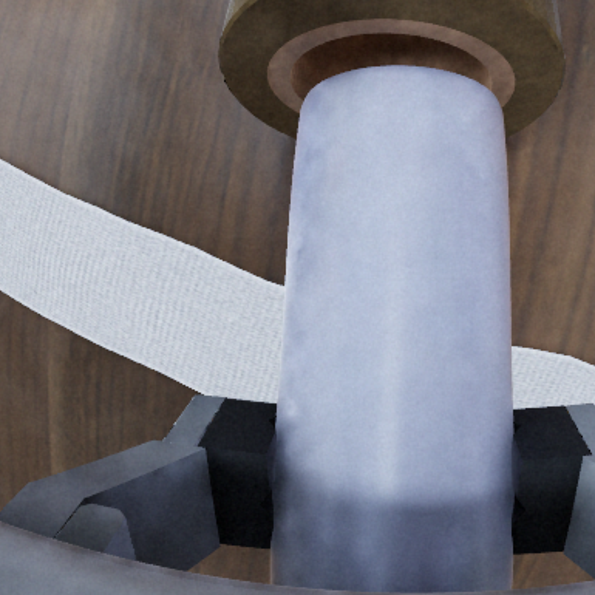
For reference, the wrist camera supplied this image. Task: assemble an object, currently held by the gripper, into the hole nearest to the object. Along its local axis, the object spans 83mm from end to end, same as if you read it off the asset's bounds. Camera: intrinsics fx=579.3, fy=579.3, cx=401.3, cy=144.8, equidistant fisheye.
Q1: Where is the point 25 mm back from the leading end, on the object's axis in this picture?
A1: (398, 248)

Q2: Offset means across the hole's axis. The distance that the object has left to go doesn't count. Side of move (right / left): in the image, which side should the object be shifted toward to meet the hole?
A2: Left

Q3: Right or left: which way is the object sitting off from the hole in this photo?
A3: right

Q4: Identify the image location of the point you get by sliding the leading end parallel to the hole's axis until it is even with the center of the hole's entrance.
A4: (402, 88)

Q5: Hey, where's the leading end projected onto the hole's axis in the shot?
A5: (389, 107)

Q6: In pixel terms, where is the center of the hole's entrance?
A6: (390, 86)

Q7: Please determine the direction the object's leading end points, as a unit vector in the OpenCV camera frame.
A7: [0.02, -0.90, 0.43]

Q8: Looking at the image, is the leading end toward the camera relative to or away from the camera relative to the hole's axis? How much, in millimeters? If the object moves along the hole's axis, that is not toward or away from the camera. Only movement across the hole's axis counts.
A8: 0.6 mm away

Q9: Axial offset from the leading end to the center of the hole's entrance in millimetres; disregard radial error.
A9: 4.3 mm

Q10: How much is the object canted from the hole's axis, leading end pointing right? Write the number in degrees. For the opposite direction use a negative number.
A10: -1

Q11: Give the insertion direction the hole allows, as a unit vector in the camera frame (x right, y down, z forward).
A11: [0.03, -0.90, 0.44]

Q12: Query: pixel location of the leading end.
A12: (401, 109)
